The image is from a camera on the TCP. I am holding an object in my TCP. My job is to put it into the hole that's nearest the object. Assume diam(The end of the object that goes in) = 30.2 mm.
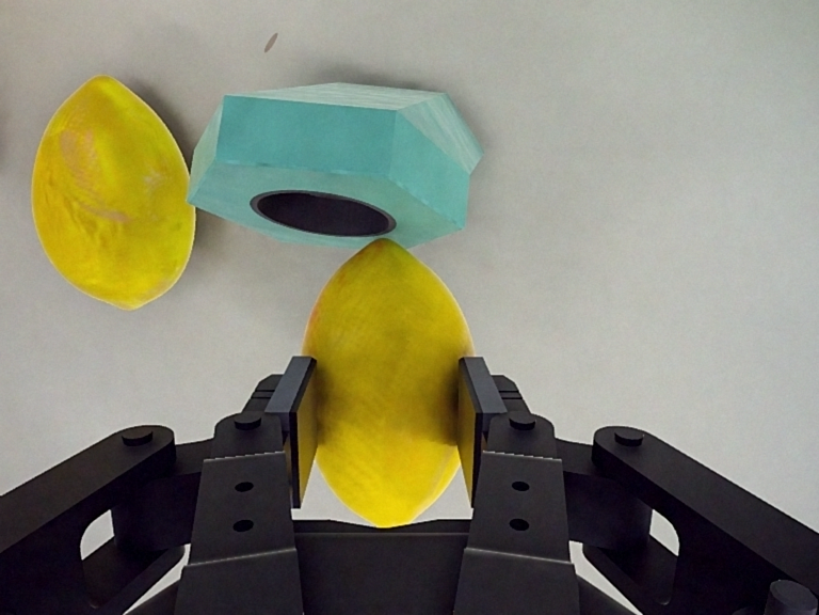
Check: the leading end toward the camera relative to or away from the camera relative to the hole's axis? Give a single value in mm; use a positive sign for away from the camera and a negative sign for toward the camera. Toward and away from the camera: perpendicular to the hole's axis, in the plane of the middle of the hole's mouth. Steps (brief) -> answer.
Leading end at [382, 237], hole at [324, 216]
Gap along the axis ≈ 3.3 mm
Pushed straight in, it lands at [383, 226]
Its miss has a component of 2.1 px away from the camera
Scale that way ≈ 1.05 px/mm
Offset = 2.1 / 1.05 = 2.0 mm
So: 2.0
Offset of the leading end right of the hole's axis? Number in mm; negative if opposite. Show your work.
Leading end at [382, 237], hole at [324, 216]
Gap along the axis ≈ 3.3 mm
Pushed straight in, it lands at [383, 226]
Its miss has a component of 60.3 px right
Scale that way ≈ 3.66 px/mm
Offset = 60.3 / 3.66 = 16.5 mm
So: 16.5
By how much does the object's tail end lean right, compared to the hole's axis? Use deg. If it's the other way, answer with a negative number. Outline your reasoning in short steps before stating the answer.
Leading end at [382, 237]
50 mm back along its center line: [388, 417]
If it were straight, that would be at [362, 420]
The difference has a component of 27.9 px right
At about 3.67 px/mm, that's 27.9 / 3.67 = 7.6 mm
Its tail end leans asin(7.6 / 50) = 9° that way, so its leading end points left
So: 9
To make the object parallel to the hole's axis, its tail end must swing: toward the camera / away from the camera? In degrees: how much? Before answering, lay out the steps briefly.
If it were straight, the object would be seen about 75° from end-on
It's seen about 84° from end-on
Its tail end leans 84 - 75 = 9° away from the camera, so its leading end points toward the camera
So: Toward, 9 degrees
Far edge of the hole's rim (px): [325, 234]
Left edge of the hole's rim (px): [257, 207]
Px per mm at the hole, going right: 3.7
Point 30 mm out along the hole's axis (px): [310, 325]
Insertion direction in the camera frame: [0.10, -0.98, 0.16]
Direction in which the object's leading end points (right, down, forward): [-0.03, -1.00, -0.02]
